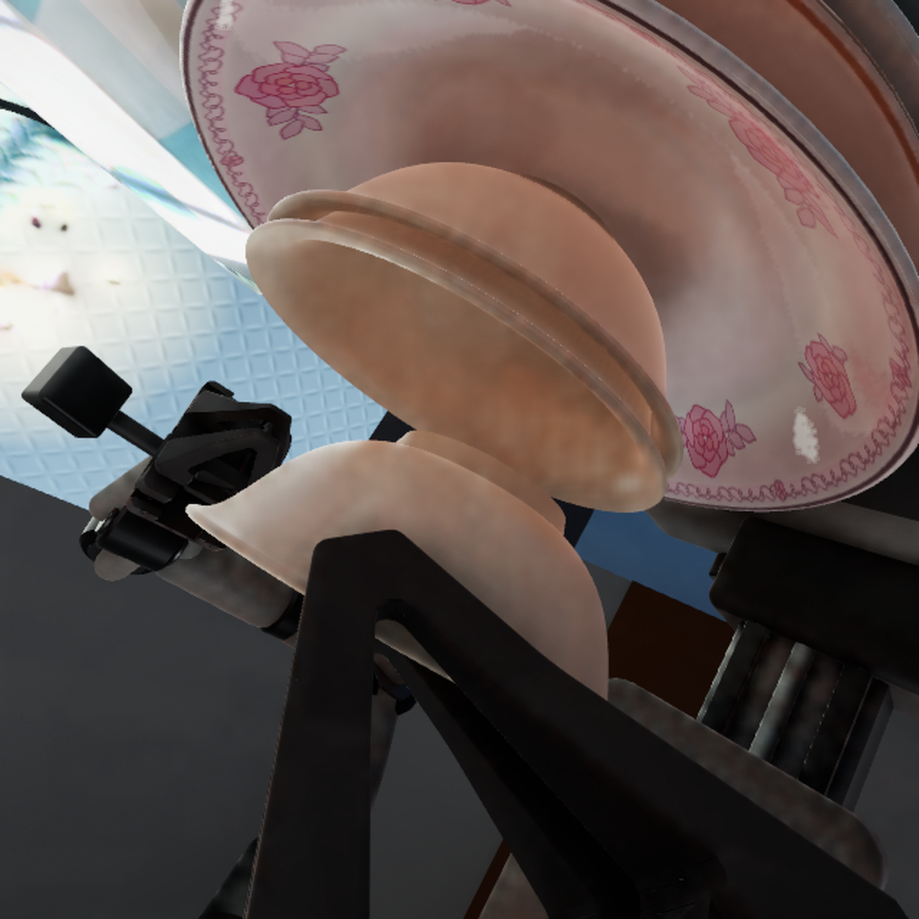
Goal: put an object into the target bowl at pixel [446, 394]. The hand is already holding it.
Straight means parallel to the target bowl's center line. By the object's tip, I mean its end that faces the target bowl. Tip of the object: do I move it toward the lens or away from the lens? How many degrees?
Toward the lens, 4°
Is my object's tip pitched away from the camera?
Yes.
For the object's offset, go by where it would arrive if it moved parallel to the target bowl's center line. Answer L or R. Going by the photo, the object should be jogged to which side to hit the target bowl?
L
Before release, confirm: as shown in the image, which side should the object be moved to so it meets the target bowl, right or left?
Left
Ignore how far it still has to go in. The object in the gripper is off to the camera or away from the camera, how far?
Away from the camera, 9.4 mm.
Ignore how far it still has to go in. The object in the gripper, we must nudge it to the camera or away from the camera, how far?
To the camera, 9.4 mm.
